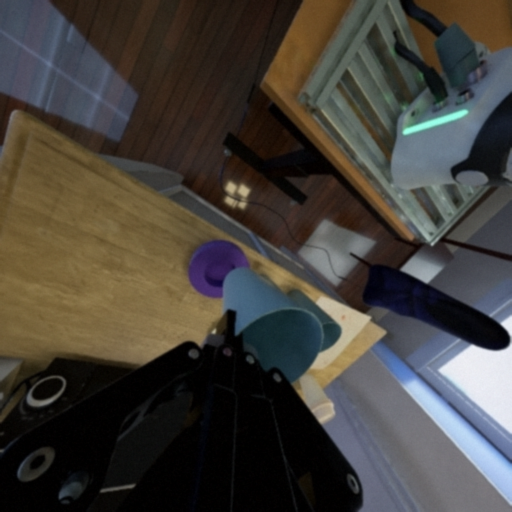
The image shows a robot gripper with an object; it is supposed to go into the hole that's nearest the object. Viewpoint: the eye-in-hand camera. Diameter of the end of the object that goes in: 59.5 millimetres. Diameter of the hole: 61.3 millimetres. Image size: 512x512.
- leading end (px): (241, 283)
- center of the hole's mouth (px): (220, 274)
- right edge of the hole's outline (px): (236, 271)
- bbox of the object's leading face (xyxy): [223, 266, 257, 298]
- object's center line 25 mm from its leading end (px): (245, 291)
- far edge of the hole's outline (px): (223, 287)
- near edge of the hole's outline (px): (217, 260)
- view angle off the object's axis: 30 deg
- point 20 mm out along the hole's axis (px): (221, 280)
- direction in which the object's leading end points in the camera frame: [-0.31, -0.30, 0.90]

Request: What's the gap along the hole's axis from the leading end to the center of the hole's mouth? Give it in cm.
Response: Can't tell exactly from this far: about 4.70 to 7.90 cm. A closer look would settle it.
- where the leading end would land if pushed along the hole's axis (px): (235, 261)

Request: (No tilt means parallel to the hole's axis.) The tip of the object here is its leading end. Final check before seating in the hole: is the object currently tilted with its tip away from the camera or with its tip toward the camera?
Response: It is tilted with its tip 7° away from the camera.

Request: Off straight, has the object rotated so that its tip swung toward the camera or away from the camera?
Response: Away from the camera

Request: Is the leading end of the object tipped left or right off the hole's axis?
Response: left

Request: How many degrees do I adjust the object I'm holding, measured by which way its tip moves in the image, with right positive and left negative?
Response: 5°

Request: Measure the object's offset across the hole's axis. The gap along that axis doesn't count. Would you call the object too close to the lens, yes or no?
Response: Yes

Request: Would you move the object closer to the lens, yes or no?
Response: No
